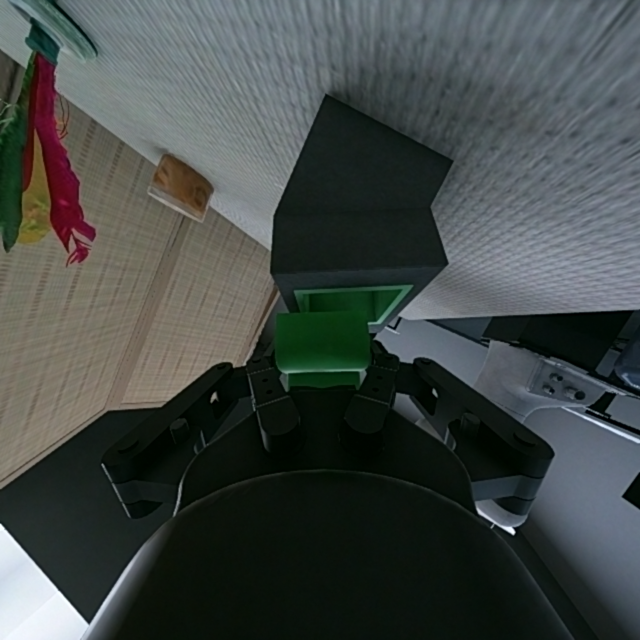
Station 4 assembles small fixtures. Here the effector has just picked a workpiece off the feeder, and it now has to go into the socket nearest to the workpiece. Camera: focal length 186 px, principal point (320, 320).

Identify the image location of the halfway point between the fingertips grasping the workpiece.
(322, 346)

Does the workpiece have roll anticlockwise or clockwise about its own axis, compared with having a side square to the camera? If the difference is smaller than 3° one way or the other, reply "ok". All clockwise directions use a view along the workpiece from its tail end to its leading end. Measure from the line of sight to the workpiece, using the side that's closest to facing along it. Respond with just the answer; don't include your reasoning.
ok

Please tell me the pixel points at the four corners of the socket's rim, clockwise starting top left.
(301, 293), (403, 289), (376, 322), (309, 325)

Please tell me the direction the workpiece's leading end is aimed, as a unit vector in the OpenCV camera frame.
[-0.02, -0.94, 0.35]

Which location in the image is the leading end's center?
(321, 326)

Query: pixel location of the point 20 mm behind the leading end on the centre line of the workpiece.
(322, 349)

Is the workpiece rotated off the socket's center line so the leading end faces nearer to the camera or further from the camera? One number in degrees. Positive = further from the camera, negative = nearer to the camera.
1

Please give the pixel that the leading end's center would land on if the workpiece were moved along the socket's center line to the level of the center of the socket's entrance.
(321, 317)

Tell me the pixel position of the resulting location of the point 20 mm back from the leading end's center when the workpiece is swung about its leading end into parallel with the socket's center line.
(322, 349)

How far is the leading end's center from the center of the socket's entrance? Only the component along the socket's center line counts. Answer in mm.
8.2 mm

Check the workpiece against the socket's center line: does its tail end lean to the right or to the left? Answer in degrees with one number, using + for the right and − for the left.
-1

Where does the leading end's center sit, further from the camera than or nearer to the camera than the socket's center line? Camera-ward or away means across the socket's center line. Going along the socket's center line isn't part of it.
Further

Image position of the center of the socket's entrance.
(346, 310)
